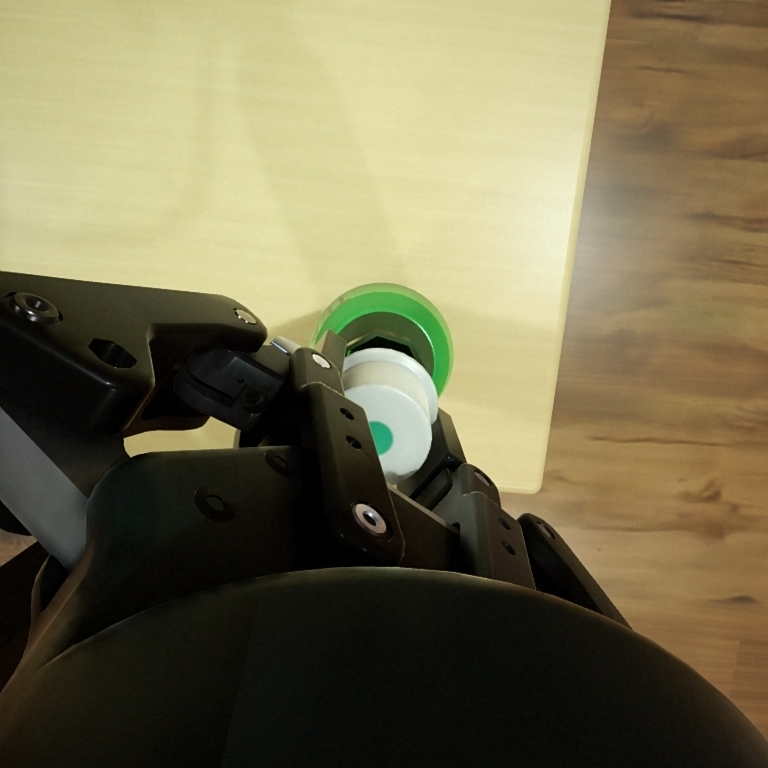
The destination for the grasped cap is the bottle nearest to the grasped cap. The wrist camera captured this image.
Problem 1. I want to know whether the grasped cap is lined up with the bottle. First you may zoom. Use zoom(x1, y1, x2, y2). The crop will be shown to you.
zoom(290, 270, 520, 500)
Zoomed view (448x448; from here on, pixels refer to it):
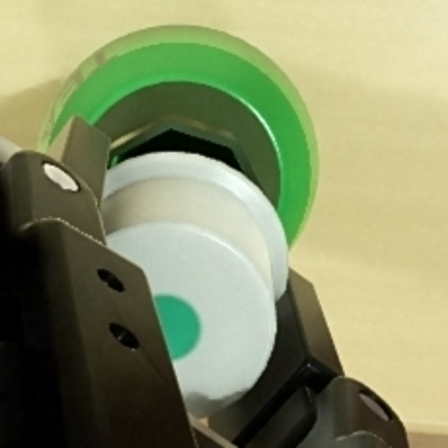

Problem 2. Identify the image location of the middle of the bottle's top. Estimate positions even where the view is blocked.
[177, 211]

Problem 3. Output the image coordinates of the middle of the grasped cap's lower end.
[172, 262]

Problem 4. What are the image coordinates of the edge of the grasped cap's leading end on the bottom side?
[173, 367]

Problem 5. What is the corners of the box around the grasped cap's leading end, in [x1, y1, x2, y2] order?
[57, 151, 287, 365]

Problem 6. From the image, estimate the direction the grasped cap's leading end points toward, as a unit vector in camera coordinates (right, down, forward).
[0.04, -0.34, 0.94]

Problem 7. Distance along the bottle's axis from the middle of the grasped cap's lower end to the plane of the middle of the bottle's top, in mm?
Can't tell exactly when looking along the axis: about 2 to 19 mm. A side view would settle it.

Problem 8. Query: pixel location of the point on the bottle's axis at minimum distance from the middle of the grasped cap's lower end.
[177, 216]

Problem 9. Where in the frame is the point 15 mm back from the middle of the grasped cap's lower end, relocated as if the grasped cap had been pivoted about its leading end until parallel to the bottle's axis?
[171, 283]

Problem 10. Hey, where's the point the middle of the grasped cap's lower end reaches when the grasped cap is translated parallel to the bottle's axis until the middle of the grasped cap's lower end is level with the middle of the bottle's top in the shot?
[172, 256]

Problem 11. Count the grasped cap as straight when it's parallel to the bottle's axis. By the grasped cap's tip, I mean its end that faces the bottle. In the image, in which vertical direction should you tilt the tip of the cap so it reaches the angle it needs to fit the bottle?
Down

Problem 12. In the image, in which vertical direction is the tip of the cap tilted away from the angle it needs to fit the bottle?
Up

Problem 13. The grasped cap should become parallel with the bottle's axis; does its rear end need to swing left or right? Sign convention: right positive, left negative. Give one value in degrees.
2

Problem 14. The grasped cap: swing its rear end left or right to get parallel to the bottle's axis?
right

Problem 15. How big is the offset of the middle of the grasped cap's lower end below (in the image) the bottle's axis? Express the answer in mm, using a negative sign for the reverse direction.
7.2

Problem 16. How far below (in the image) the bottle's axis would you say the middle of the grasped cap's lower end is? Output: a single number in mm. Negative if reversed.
7.2
